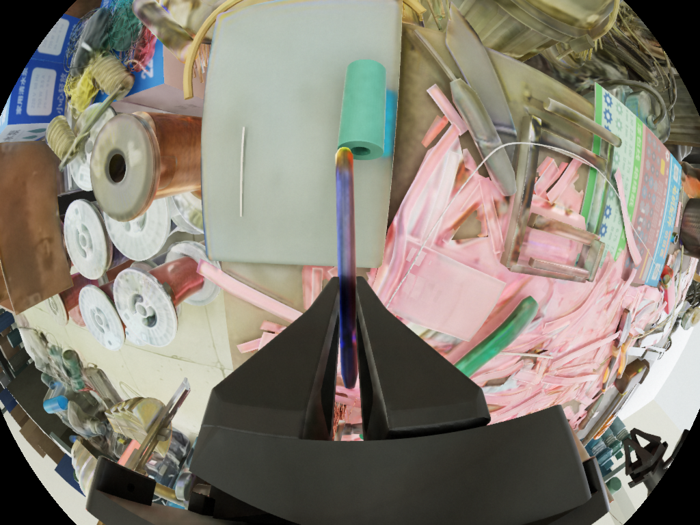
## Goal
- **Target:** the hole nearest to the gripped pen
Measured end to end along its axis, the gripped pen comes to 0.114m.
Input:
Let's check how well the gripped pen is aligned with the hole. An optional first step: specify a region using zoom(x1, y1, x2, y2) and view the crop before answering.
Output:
zoom(290, 130, 390, 230)
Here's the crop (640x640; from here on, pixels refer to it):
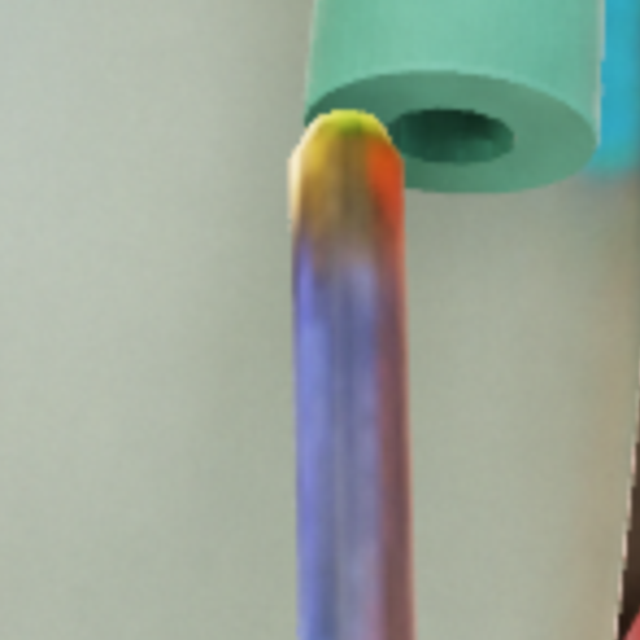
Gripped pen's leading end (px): [345, 125]
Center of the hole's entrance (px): [449, 137]
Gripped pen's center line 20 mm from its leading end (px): [350, 377]
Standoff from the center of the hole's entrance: 0.09 cm
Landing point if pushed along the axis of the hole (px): [346, 115]

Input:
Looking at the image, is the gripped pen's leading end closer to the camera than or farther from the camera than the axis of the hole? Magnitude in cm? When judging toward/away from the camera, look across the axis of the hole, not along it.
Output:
0.25 cm closer

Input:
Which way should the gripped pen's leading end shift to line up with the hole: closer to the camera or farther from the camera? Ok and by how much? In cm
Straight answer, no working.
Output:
0.25 cm farther

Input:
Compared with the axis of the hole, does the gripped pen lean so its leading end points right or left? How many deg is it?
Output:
6° left

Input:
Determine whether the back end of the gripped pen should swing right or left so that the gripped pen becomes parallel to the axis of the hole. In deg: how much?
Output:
6° left
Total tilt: 6°
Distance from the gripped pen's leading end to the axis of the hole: 0.83 cm
